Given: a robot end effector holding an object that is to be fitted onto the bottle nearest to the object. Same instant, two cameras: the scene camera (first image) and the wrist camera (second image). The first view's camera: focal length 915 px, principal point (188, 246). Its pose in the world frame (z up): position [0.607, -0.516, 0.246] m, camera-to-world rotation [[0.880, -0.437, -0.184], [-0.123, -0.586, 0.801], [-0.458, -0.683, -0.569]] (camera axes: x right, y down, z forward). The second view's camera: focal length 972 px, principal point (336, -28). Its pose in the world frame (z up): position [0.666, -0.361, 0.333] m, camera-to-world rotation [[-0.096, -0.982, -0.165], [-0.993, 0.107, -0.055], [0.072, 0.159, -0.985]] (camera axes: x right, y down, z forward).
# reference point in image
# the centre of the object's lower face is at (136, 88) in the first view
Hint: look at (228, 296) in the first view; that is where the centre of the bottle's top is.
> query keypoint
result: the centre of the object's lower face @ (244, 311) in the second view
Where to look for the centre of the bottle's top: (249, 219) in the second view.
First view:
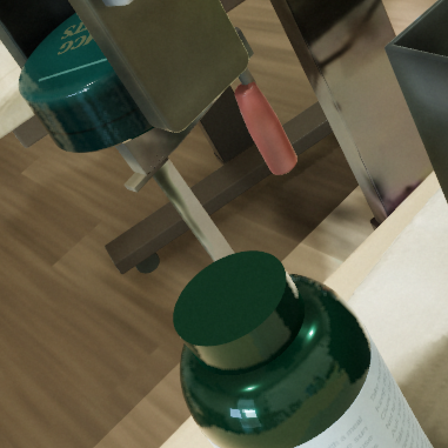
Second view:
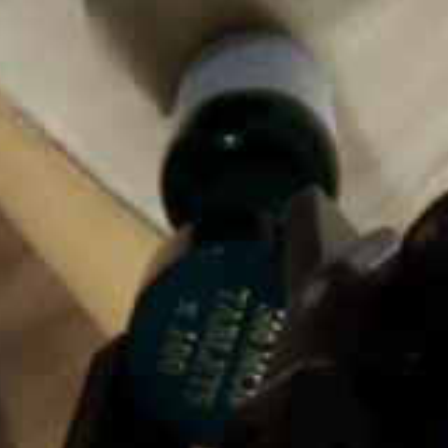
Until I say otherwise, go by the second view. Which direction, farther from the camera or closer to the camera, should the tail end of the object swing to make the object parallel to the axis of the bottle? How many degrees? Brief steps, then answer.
If it were straight, the object would be seen about 28° from end-on
It's seen about 29° from end-on
Its tail end leans 29 - 28 = 1° farther from the camera, so its leading end points closer to the camera
Answer: Closer, 1°

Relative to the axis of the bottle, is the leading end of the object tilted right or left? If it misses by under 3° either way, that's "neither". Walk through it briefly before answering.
Leading end at (244, 311)
10 mm back along its center line: (242, 340)
If it were straight, that would be at (243, 340)
The difference has a component of 1.2 px left
At about 5.82 px/mm, that's 1.2 / 5.82 = 0.2 mm
Its tail end leans asin(0.2 / 10) = 1° that way, so its leading end points right
Answer: neither

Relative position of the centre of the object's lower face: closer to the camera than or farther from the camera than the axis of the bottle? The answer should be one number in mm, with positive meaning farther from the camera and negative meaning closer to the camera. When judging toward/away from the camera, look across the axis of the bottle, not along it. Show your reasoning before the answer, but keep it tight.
The second view: leading end at (244, 311), bottle at (249, 219)
The first view: leading end at (136, 88), bottle at (228, 296)
Let g be the gap along the axis, d the offset away from the second view's camera, and s the offset to the right in the second view
s ≈ -0.3 mm
In the second view it looks 16.2 mm out along the axis: 0.4 g + 0.92 d = 16.2
In the first view it looks 45.1 mm out along the axis: 0.78 g + 0.22 d - 0.58 s = 45.1
Solving: g = 60.0 mm, d = -8.5 mm
Answer: -8.5
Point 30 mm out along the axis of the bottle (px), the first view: (170, 209)
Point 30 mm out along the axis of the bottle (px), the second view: (247, 276)
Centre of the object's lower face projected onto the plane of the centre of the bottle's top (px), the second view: (249, 187)
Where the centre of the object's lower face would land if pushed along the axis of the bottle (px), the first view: (259, 284)
